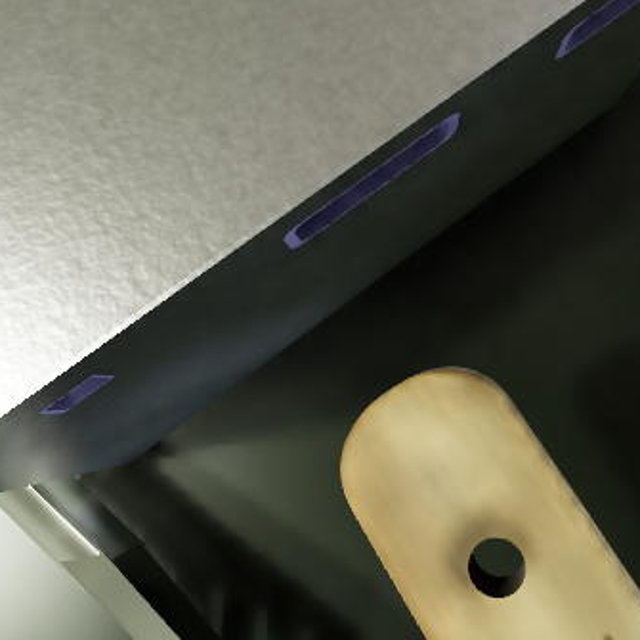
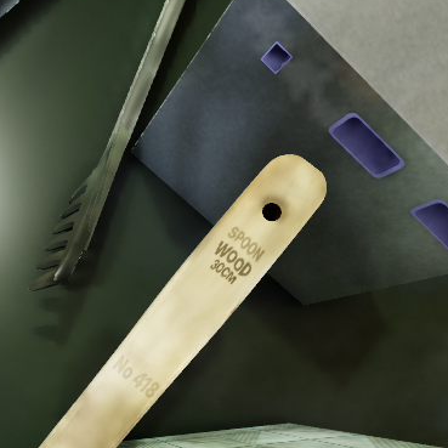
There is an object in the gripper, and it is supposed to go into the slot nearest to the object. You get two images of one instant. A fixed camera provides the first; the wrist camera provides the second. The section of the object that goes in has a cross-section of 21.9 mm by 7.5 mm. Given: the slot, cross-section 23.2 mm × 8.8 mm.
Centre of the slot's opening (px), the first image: (374, 181)
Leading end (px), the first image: (391, 388)
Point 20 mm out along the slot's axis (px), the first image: (473, 312)
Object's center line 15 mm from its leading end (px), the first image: (464, 503)
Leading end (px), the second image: (305, 169)
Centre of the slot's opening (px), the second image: (365, 146)
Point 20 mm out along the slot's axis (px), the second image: (333, 192)
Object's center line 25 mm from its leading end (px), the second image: (258, 225)
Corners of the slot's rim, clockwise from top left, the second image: (330, 131), (354, 114), (402, 162), (375, 176)
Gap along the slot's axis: 2.13 cm
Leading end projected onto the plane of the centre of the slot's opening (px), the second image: (340, 119)
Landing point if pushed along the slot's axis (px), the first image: (287, 242)
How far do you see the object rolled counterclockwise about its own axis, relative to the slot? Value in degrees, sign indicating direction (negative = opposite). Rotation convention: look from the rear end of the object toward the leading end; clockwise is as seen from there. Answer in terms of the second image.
+10.1
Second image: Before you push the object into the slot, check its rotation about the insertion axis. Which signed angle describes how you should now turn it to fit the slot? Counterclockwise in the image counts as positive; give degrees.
-10.1°
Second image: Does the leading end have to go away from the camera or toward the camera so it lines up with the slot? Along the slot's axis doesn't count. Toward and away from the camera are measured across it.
Away
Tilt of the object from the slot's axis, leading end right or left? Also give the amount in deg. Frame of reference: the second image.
3.4° right
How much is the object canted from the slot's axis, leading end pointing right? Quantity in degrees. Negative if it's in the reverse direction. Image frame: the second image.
+3.4
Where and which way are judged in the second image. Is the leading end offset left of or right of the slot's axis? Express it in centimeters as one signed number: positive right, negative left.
-1.16
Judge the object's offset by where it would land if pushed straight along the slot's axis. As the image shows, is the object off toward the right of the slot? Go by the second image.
No
